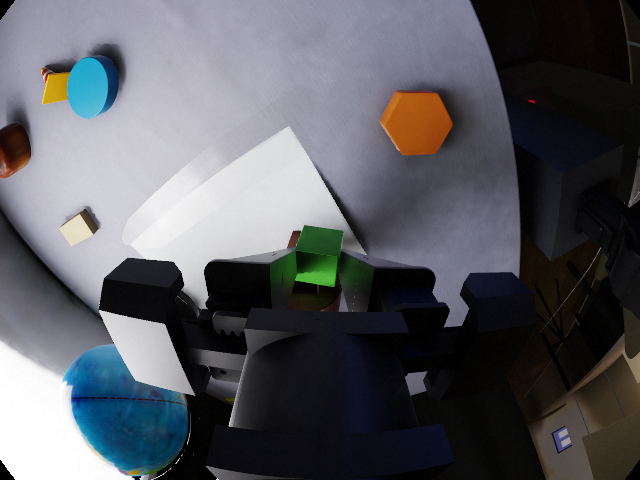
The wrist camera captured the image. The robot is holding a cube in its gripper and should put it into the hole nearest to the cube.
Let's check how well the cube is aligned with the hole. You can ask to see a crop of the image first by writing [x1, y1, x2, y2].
[250, 200, 410, 360]
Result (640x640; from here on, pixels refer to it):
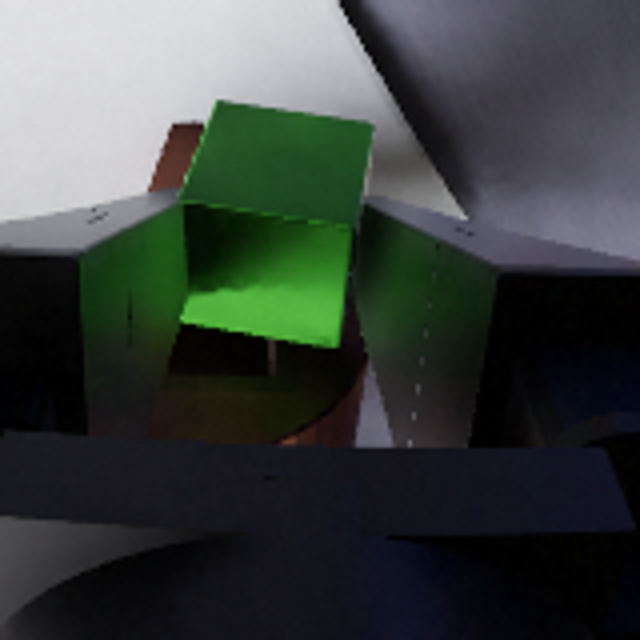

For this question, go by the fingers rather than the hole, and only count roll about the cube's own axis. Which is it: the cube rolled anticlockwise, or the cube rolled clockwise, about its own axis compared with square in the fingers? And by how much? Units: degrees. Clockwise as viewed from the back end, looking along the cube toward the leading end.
Clockwise, 10°

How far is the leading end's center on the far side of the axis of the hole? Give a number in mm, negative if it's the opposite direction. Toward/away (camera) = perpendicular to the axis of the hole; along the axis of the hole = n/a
2.7

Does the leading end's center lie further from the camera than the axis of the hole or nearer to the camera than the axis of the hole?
Further

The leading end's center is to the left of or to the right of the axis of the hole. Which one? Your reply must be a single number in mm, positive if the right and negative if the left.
14.3

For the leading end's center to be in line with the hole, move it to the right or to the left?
Left

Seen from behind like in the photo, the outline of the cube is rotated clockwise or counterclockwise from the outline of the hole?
clockwise

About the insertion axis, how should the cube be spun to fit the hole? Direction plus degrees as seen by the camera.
CCW 11°

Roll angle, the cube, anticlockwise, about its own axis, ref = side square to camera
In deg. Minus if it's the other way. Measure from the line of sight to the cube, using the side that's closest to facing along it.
-8

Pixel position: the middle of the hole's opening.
(189, 311)

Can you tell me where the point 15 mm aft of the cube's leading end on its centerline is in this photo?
(277, 215)

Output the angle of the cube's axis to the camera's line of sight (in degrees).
44°

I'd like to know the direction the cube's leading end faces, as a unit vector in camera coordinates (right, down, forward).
[-0.05, 0.77, 0.63]

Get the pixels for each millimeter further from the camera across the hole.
4.1

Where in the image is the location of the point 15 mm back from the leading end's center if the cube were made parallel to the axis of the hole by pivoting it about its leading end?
(277, 212)

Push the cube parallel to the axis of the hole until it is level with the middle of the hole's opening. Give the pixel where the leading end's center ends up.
(271, 303)
